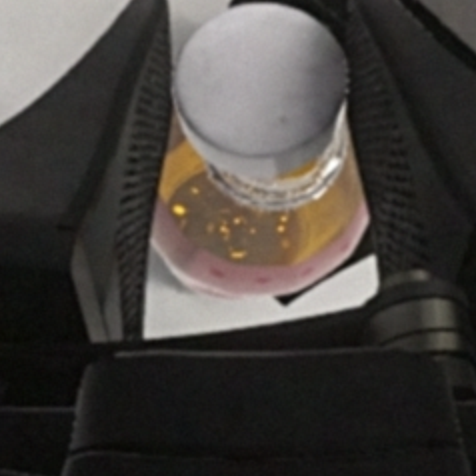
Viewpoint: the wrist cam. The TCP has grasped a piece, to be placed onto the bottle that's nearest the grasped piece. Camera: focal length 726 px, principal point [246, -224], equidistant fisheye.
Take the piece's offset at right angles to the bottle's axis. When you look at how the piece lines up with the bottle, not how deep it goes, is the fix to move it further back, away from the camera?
No
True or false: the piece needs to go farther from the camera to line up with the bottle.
False
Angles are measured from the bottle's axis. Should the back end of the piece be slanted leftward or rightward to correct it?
It should be slanted rightward.
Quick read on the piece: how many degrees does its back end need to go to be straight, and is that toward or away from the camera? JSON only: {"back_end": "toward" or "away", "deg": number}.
{"back_end": "toward", "deg": 5}
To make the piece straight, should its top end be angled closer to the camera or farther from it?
It should be angled closer to the camera.
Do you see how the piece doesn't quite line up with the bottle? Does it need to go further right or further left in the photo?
It needs to go further right.
